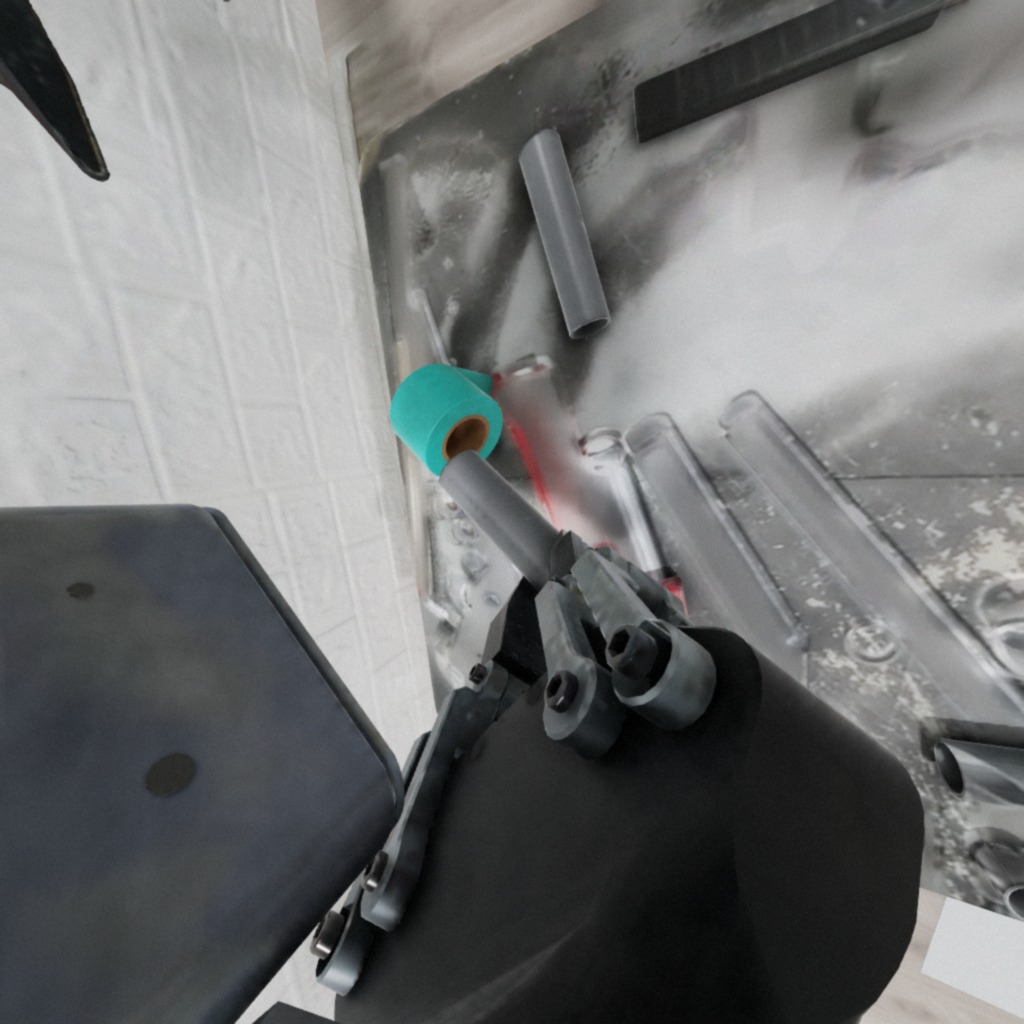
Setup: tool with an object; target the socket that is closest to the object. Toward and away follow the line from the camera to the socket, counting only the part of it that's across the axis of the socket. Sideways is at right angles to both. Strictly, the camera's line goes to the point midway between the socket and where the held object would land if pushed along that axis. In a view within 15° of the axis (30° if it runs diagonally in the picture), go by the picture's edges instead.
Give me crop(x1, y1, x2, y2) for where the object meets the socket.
crop(370, 330, 600, 560)
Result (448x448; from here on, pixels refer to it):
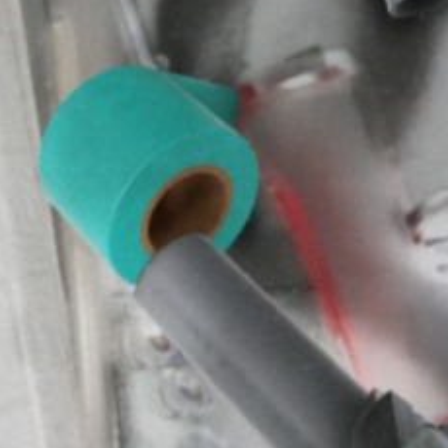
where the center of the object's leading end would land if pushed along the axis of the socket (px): (145, 243)
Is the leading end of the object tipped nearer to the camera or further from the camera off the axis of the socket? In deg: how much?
nearer, 4°
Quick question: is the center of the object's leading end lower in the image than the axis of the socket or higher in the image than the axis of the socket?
lower
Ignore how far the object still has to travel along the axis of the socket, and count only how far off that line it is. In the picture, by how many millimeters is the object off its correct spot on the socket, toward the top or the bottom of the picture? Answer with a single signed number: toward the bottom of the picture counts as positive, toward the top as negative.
+13.2 mm
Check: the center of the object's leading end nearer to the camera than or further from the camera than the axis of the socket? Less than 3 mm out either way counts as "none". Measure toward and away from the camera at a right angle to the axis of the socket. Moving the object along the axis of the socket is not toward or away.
nearer
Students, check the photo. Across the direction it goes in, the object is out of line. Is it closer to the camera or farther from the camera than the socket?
Closer
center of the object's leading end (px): (174, 273)
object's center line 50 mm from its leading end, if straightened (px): (306, 406)
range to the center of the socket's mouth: 19.3 cm
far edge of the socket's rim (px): (207, 236)
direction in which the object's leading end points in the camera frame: [-0.66, -0.66, 0.37]
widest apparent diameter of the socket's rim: 95 px
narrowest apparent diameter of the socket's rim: 60 px
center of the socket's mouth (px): (188, 214)
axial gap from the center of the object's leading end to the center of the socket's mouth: 13.2 mm
